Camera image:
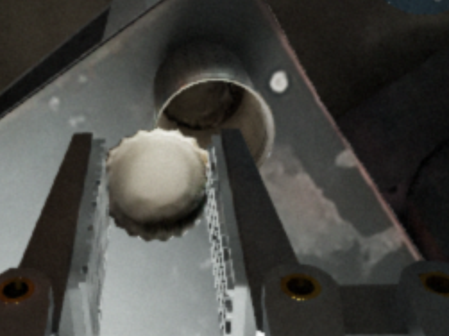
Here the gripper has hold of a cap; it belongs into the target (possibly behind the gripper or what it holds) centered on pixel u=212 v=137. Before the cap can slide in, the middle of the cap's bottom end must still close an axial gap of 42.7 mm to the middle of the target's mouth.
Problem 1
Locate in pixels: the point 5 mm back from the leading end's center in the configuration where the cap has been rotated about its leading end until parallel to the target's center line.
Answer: [157, 186]

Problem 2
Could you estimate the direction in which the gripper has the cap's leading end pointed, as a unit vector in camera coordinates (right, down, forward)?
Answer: [0.06, -0.40, 0.92]

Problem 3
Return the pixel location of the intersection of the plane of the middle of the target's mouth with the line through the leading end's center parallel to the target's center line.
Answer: [154, 120]

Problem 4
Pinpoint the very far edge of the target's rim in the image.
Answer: [220, 189]

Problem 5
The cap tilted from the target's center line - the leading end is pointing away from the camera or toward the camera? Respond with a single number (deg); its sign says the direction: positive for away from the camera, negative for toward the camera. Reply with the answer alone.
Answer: 4

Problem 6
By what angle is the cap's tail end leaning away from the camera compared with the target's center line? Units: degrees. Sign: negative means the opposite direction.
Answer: -4

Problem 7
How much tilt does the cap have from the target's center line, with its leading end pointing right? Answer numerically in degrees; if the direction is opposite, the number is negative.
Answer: 1

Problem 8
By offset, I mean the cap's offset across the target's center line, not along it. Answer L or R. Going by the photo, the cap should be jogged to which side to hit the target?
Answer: R

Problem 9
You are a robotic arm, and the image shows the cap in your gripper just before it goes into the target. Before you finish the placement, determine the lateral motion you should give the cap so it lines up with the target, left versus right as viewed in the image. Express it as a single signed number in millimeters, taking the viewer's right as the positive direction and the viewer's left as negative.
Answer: +16.7 mm

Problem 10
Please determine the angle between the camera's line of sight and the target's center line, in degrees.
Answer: 22

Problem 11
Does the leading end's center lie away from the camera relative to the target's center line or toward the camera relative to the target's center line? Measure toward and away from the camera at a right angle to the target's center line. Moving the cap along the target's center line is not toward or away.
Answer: toward

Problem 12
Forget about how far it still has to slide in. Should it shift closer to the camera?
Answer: No

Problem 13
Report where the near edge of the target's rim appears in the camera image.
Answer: [204, 79]

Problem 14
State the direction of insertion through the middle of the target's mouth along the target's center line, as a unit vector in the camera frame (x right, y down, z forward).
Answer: [0.04, -0.46, 0.89]

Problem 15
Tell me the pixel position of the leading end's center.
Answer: [157, 178]

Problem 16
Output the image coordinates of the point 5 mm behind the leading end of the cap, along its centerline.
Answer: [157, 185]
